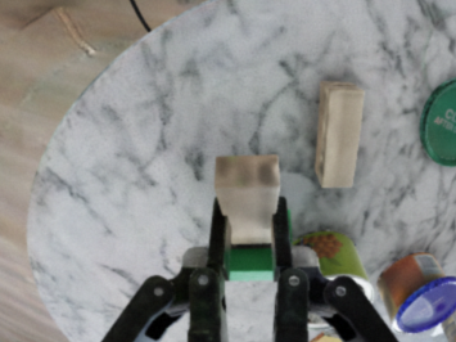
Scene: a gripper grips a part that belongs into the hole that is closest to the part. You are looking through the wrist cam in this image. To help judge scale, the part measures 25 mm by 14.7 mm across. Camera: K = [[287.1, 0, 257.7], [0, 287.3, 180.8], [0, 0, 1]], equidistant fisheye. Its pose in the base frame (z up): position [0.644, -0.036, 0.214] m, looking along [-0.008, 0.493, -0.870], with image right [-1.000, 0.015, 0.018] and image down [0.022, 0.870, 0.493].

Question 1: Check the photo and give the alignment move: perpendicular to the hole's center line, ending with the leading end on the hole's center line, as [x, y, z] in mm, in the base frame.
[-2.3, -0.2, -0.2]
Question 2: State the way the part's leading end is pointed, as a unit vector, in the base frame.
[0.00, 0.85, -0.53]
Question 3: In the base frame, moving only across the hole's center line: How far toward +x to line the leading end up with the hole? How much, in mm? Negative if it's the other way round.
-2.3
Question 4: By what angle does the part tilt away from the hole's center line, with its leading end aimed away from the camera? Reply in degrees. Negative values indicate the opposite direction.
-3
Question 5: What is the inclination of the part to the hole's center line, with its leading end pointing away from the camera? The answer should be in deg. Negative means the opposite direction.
-3
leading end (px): (251, 232)
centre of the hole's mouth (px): (255, 232)
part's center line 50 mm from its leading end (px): (248, 198)
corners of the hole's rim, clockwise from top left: (233, 219), (276, 219), (277, 245), (232, 246)
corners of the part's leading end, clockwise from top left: (231, 222), (270, 221), (272, 243), (231, 244)
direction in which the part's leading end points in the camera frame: [0.00, 0.48, 0.88]
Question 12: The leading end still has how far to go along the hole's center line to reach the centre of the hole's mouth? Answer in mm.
Hard to tell from this far: about 0 to 7 mm. A closer look would help.
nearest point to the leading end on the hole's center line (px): (255, 232)
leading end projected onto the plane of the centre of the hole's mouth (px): (251, 233)
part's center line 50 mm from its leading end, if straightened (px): (248, 203)
